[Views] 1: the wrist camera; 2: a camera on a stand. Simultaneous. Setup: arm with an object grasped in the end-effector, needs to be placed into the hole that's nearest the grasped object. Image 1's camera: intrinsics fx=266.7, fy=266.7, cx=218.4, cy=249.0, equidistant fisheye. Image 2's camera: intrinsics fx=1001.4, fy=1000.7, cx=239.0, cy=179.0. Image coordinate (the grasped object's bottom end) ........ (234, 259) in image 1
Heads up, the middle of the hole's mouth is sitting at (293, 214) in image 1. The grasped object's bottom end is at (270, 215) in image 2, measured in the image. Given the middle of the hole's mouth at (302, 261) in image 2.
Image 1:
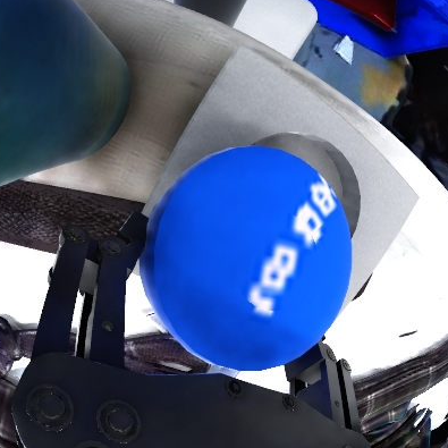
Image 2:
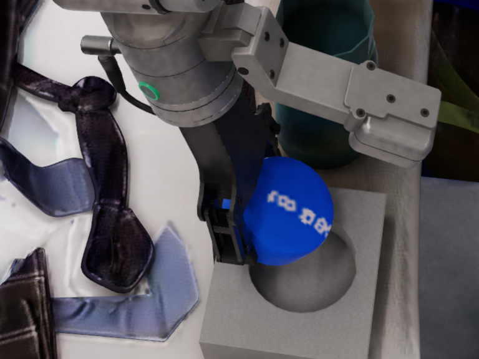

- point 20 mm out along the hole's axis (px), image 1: (312, 229)
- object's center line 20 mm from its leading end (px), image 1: (259, 261)
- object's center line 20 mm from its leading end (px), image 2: (281, 206)
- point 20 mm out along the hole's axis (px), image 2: (301, 249)
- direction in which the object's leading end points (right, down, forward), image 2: [-0.37, 0.35, 0.86]
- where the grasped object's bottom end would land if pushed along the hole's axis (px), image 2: (271, 228)
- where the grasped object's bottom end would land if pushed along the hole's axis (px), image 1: (226, 239)

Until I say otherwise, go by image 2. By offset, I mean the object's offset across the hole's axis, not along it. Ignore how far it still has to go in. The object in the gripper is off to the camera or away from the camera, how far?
Away from the camera, 27.3 mm.

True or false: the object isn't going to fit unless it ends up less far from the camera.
True

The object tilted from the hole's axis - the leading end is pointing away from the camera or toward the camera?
away

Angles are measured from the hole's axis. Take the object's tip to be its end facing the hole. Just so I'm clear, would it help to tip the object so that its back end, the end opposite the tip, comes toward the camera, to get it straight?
No

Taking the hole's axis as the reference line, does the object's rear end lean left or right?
right

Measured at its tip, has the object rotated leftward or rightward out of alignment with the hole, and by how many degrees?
Leftward, 26°

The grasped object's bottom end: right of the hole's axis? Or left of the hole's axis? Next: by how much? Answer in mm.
left, 20.3 mm

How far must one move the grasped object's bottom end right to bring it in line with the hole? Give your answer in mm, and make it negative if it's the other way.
20.3
